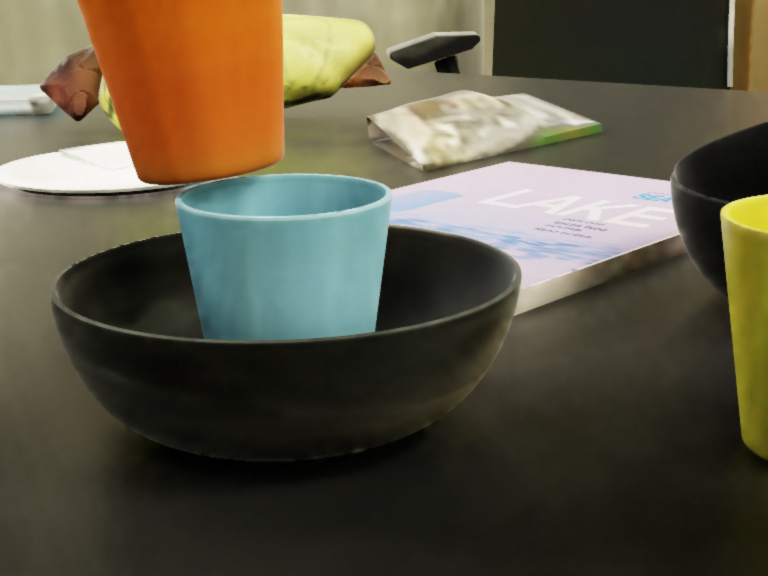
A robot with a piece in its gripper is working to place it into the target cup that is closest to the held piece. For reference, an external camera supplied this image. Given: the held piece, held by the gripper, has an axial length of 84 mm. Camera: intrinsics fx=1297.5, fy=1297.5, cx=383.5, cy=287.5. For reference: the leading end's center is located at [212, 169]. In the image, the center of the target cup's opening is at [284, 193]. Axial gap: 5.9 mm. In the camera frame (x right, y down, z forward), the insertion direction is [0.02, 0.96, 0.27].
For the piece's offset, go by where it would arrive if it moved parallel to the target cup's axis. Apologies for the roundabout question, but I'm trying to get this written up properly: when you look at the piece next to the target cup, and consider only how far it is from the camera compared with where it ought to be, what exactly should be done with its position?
Move it closer to the camera
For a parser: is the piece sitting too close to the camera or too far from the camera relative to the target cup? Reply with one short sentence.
It is too far from the camera.
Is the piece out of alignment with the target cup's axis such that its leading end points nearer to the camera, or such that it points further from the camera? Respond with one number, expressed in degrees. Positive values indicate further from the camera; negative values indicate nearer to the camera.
-1
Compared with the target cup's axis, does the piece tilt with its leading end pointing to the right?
Yes
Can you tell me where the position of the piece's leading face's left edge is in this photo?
[139, 180]
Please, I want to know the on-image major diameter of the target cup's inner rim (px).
203
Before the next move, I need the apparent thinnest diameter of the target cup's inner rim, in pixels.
41
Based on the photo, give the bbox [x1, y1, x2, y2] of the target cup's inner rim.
[182, 174, 385, 215]
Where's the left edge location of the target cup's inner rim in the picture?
[181, 197]
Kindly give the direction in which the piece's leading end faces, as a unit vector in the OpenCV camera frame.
[0.14, 0.96, 0.26]
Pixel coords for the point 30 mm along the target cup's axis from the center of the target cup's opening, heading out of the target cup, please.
[281, 110]
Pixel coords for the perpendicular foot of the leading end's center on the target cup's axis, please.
[283, 177]
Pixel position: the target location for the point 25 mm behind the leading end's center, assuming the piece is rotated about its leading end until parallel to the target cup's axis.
[208, 102]
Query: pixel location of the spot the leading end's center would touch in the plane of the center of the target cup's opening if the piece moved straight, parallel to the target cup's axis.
[213, 184]
